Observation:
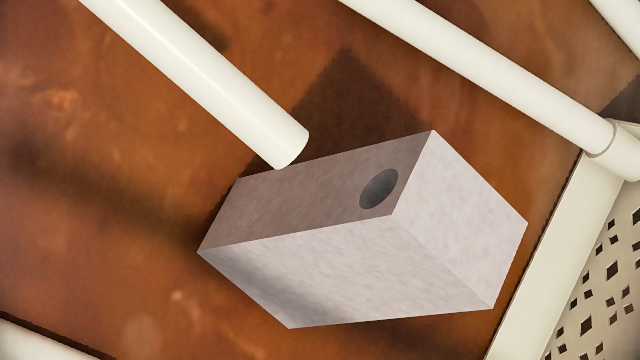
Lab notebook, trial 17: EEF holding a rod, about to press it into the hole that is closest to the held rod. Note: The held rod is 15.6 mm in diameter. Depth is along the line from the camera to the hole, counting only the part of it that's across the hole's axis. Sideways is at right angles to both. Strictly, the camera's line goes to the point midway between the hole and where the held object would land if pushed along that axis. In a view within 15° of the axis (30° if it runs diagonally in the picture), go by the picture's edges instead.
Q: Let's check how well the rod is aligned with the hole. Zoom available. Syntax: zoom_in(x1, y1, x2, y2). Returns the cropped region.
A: zoom_in(140, 0, 490, 350)
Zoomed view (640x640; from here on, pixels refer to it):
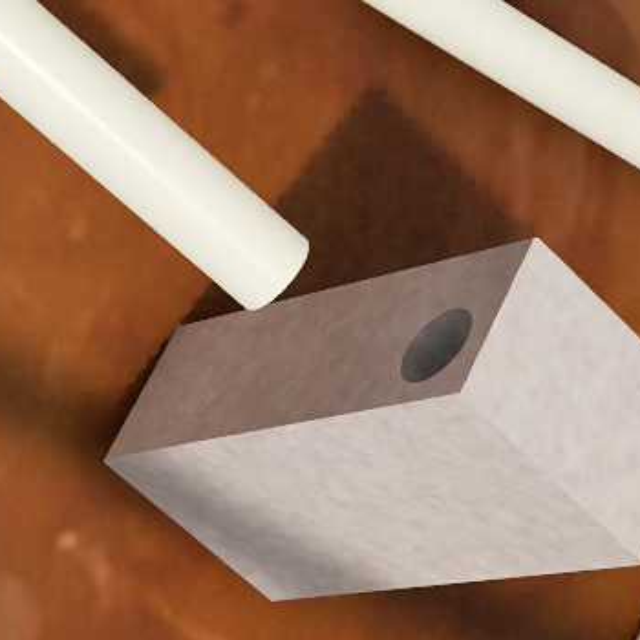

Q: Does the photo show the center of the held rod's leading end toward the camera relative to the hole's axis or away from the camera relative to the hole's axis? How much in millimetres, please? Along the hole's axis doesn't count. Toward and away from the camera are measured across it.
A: Toward, 6.0 mm

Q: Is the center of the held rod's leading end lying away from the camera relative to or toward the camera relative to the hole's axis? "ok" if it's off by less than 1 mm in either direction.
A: Toward

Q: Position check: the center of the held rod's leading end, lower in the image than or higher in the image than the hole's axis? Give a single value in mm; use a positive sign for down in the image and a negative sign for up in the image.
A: 9.8

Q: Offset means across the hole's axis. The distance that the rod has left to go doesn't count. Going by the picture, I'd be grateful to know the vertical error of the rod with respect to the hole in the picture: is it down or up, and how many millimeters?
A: Down, 9.8 mm

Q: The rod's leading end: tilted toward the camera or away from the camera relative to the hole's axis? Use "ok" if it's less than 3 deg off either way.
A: Toward

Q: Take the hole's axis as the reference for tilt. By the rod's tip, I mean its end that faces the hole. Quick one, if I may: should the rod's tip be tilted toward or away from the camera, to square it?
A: Away

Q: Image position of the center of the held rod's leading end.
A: [277, 274]

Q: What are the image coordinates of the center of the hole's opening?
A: [436, 345]

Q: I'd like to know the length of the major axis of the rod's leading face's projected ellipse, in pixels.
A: 91 px

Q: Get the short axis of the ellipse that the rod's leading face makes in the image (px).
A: 30 px

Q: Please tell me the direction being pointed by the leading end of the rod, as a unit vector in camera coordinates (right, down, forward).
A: [0.71, 0.61, 0.35]

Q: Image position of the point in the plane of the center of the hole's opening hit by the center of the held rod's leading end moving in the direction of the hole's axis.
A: [410, 396]
